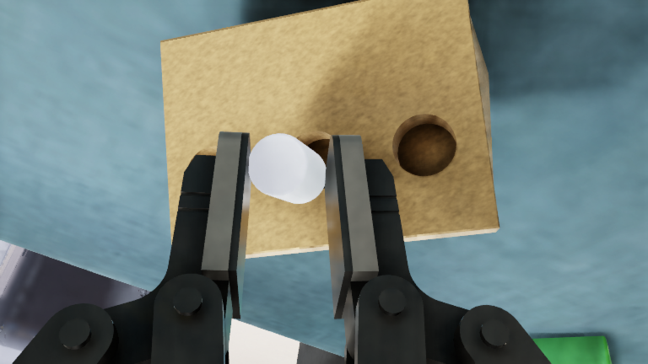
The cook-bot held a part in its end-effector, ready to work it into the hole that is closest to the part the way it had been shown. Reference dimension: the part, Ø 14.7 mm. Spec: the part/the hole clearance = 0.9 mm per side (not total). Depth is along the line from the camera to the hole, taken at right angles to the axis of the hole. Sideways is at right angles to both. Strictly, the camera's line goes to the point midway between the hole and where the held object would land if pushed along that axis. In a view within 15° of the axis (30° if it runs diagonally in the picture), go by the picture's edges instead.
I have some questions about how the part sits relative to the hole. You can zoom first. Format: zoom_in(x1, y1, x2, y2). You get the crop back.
zoom_in(210, 90, 380, 260)
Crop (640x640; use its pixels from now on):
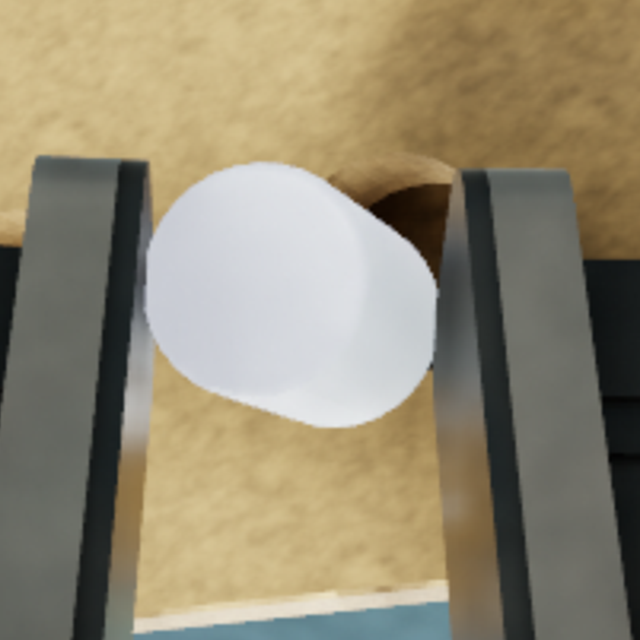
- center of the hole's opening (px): (392, 264)
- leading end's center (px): (339, 322)
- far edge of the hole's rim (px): (296, 214)
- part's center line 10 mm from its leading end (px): (296, 300)
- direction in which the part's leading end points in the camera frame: [0.24, 0.13, 0.96]
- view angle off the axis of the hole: 18°
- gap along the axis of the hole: 6.9 mm
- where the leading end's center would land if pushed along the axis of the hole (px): (366, 335)
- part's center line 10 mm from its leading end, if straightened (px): (295, 301)
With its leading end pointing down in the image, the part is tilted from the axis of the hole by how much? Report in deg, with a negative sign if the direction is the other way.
1
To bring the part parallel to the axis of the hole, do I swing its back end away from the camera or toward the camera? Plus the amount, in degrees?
0°
